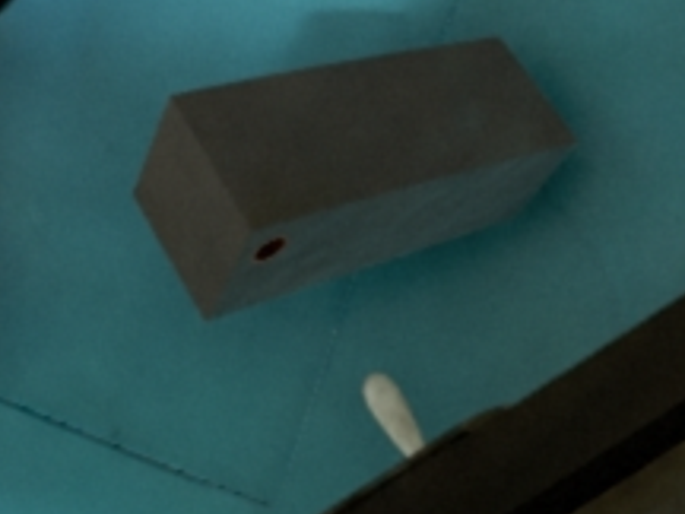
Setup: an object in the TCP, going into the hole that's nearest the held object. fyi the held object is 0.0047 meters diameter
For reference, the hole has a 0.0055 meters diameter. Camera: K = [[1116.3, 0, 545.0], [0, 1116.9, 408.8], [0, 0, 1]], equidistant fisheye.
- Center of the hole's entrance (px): (270, 249)
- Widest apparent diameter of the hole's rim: 38 px
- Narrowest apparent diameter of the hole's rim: 15 px
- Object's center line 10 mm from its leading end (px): (405, 434)
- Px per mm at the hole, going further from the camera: 2.6
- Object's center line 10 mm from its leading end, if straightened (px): (407, 433)
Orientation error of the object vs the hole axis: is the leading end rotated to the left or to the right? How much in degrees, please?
2° right
